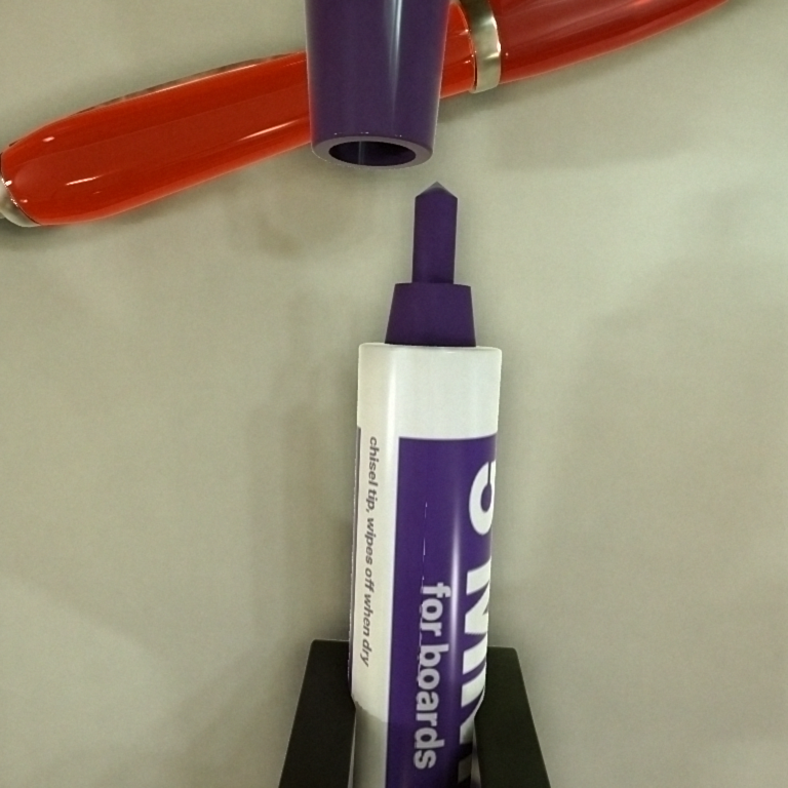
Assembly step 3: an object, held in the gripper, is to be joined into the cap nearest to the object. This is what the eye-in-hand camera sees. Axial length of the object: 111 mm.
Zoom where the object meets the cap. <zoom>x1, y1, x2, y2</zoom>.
<zoom>270, 70, 670, 470</zoom>
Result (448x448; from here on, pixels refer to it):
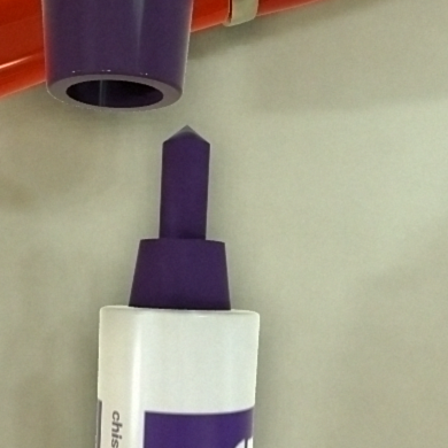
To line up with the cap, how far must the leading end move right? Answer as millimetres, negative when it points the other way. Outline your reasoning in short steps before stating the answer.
Leading end at (187, 124), cap at (114, 94)
Gap along the axis ≈ 4.9 mm
Pushed straight in, it lands at (189, 75)
Its miss has a component of 73.3 px right
Scale that way ≈ 9.2 px/mm
Offset = 73.3 / 9.2 = 8.0 mm
Answer: -8.0
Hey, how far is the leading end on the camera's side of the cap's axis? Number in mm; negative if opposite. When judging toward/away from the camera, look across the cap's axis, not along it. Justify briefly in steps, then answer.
Leading end at (187, 124), cap at (114, 94)
Gap along the axis ≈ 4.9 mm
Pushed straight in, it lands at (189, 75)
Its miss has a component of 22.1 px towards the camera
Scale that way ≈ 2.77 px/mm
Offset = 22.1 / 2.77 = 8.0 mm
Answer: 8.0
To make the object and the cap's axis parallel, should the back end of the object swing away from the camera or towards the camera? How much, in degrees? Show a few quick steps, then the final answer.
If it were straight, the object would be seen about 77° from end-on
It's seen about 76° from end-on
Its back end leans 77 - 76 = 1° towards the camera, so its leading end points away from the camera
Answer: 1 deg away
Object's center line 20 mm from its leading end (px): (179, 317)
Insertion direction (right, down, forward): [0.04, -0.99, -0.11]
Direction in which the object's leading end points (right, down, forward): [0.04, -0.99, -0.11]
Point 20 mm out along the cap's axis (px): (109, 270)
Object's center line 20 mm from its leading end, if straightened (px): (179, 317)
